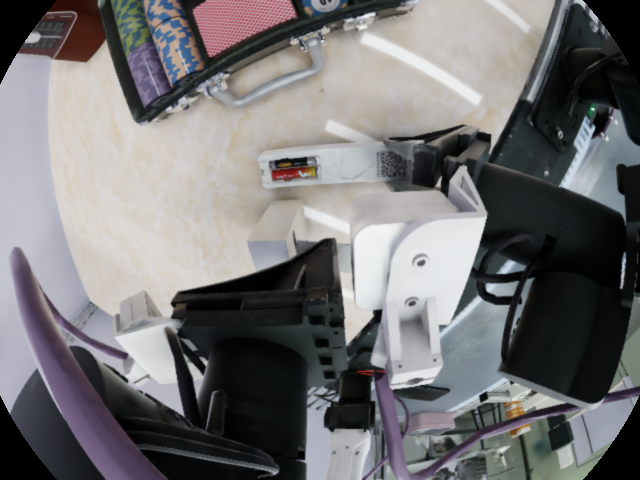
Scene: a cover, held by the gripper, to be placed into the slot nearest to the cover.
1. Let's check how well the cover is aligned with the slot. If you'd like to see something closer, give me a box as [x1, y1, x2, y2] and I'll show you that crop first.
[250, 190, 370, 310]
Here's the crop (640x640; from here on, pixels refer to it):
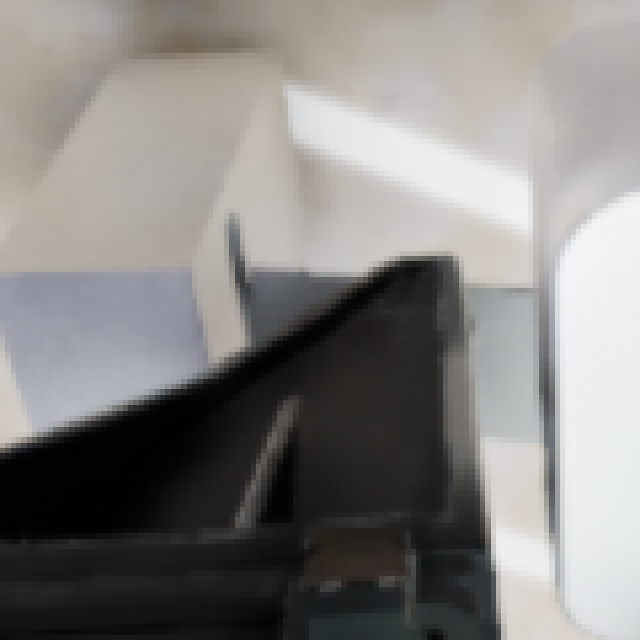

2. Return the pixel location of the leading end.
(254, 336)

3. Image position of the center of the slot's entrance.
(242, 282)

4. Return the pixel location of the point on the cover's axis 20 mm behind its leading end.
(368, 347)

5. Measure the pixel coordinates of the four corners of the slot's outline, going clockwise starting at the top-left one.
(234, 205), (258, 331), (250, 358), (225, 229)

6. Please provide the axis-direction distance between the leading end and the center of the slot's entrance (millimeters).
6.0

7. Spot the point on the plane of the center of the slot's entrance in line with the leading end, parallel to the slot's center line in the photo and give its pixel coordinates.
(219, 336)

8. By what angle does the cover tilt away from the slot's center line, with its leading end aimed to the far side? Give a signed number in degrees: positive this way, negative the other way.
11.4

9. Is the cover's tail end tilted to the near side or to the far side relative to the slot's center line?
near side

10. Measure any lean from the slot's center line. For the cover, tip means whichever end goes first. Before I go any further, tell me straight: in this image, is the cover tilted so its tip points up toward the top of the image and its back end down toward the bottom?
Yes

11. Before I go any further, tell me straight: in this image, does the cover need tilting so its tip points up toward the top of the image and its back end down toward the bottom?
No

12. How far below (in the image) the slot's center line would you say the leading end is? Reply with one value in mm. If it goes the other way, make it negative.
9.1

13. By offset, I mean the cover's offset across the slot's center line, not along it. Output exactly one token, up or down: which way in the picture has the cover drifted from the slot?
down

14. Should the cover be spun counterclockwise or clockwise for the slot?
Counterclockwise

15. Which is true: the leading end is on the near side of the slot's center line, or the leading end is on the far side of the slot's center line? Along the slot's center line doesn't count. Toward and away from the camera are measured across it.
near side
